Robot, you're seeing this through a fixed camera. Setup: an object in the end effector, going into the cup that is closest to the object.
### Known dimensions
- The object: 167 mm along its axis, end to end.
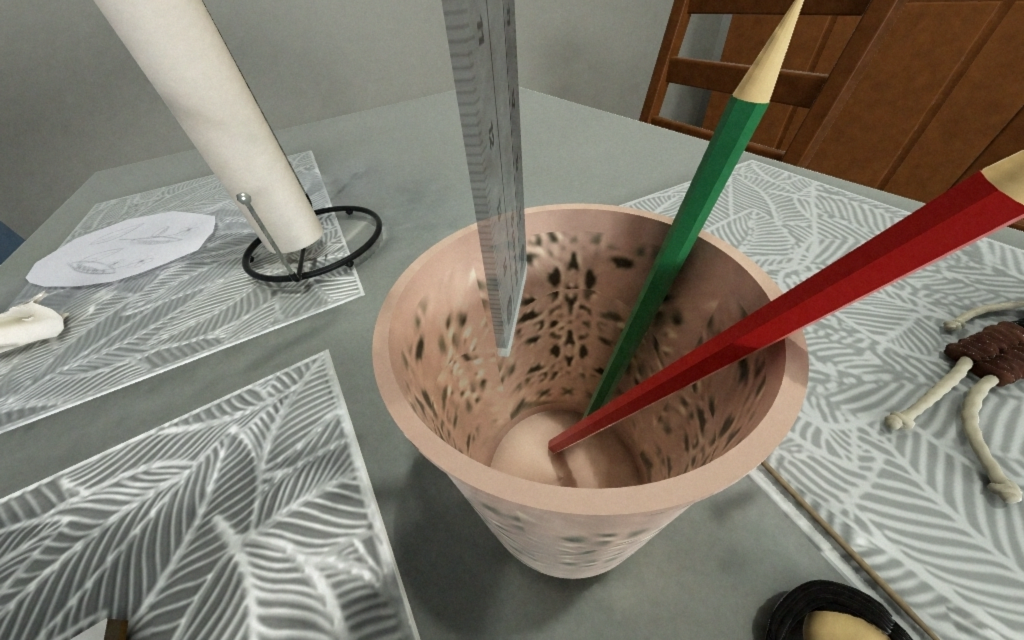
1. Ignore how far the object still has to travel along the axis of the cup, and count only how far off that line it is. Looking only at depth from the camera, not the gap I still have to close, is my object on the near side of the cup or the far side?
It's on the near side.
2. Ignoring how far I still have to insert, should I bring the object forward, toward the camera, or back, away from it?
I should bring it back.
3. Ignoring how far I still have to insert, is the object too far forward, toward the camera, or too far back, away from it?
It's too far forward.
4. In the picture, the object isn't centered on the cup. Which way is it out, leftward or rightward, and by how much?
Leftward, 12.8 mm
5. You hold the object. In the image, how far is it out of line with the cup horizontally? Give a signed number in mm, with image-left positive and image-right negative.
+12.8 mm
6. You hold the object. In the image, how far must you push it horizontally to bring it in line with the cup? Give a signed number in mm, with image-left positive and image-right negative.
-12.8 mm
